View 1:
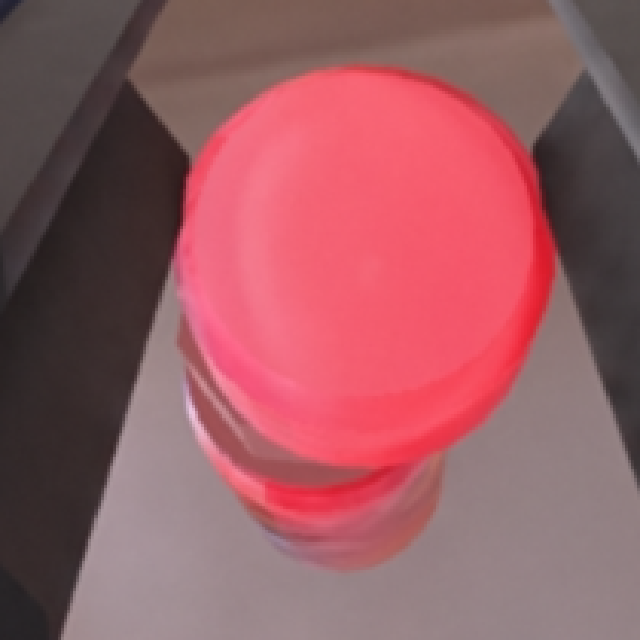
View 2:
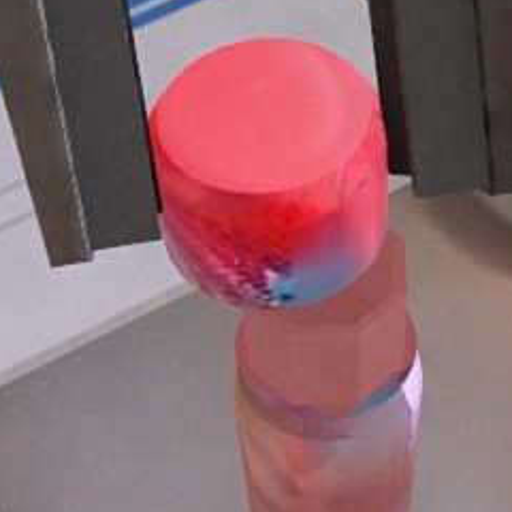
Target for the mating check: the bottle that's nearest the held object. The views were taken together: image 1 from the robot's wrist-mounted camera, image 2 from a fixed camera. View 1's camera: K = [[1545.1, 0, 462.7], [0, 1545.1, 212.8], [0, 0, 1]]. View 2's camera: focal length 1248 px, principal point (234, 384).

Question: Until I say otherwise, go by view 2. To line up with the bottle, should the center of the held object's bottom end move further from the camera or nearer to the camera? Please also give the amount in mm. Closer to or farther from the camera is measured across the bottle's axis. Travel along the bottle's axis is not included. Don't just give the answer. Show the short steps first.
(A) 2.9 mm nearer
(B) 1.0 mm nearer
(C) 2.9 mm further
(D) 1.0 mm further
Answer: View 2: bottom at (274, 221), bottle at (323, 266)
View 1: bottom at (367, 299), bottle at (304, 309)
Let g be the gap along the axis, d the offset away from view 2's camera, and s the offset to the right in view 2
s ≈ -6.0 mm
In view 2 it looks 6.1 mm out along the axis: 0.62 g + 0.79 d + 0.02 s = 6.1
In view 1 it looks -0.4 mm out along the axis: 0.27 g - 0.91 d + 0.31 s = -0.4
Solving: g = 8.8 mm, d = 1.0 mm
So: B

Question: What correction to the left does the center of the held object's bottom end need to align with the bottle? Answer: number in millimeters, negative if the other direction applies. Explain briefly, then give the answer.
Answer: Bottom at (274, 221), bottle at (323, 266)
Gap along the axis ≈ 8.8 mm
Pushed straight on, it lands at (278, 263)
Its miss has a component of 44.8 px to the left
Scale that way ≈ 7.45 px/mm
Offset = 44.8 / 7.45 = 6.0 mm
So: -6.0

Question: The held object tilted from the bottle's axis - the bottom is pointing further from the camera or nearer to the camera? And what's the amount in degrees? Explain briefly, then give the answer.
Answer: If it were straight, the held object would be seen about 40° from end-on
It's seen about 41° from end-on
Its back end leans 41 - 40 = 1° further from the camera, so its bottom points nearer to the camera
So: 1° nearer

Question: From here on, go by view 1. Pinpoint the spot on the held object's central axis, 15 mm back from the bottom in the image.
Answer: (365, 247)

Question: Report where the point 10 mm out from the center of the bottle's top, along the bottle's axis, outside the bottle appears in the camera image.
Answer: (297, 278)

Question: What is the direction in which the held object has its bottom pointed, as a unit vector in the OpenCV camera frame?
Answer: [-0.05, 0.32, 0.95]

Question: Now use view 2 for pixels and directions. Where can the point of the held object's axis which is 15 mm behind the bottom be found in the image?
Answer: (266, 138)

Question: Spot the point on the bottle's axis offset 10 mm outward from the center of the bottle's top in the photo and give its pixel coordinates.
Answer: (321, 218)

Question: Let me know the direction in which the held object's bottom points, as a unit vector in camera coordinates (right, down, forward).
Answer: [0.09, 0.54, 0.83]

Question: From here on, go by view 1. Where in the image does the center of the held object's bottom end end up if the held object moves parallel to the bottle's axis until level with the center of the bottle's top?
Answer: (369, 325)

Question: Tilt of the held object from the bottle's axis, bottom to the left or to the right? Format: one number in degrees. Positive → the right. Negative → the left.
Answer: -1
